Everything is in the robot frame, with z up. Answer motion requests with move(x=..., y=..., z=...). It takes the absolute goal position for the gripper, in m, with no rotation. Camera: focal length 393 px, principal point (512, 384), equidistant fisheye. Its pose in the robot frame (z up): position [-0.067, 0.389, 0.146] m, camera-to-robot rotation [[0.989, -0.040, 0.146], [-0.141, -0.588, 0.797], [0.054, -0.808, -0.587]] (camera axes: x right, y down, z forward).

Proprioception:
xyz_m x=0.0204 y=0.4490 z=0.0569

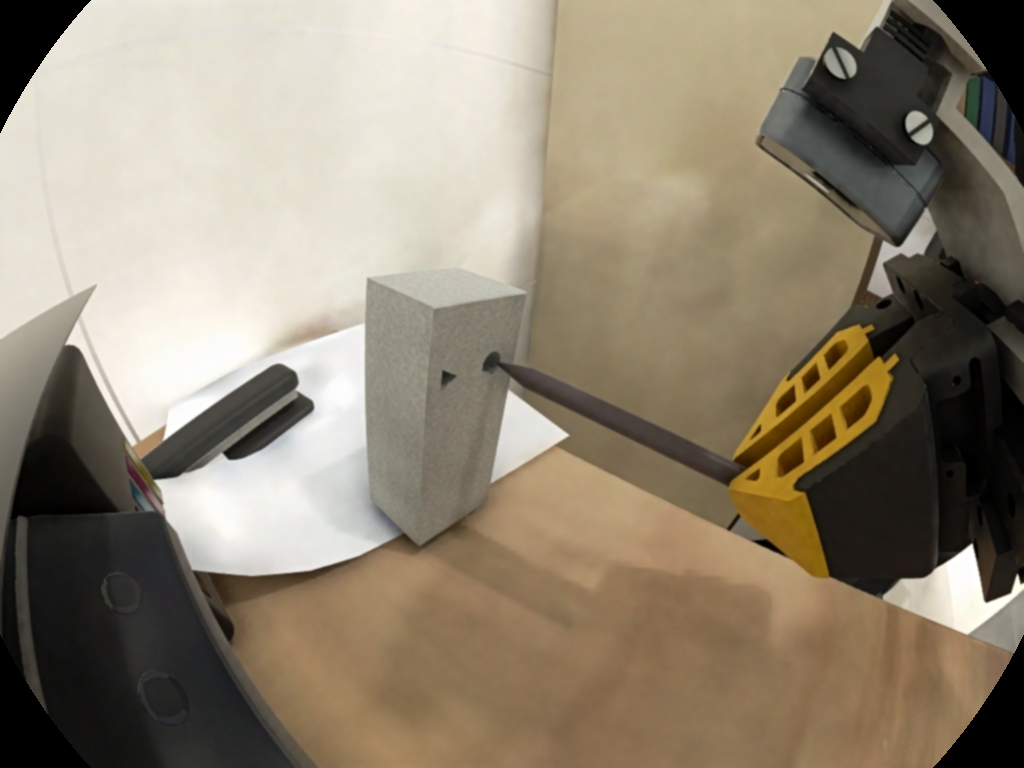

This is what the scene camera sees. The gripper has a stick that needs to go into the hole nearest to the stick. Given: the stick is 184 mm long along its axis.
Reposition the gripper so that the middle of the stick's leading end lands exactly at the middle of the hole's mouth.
move(x=0.0185, y=0.4476, z=0.0574)
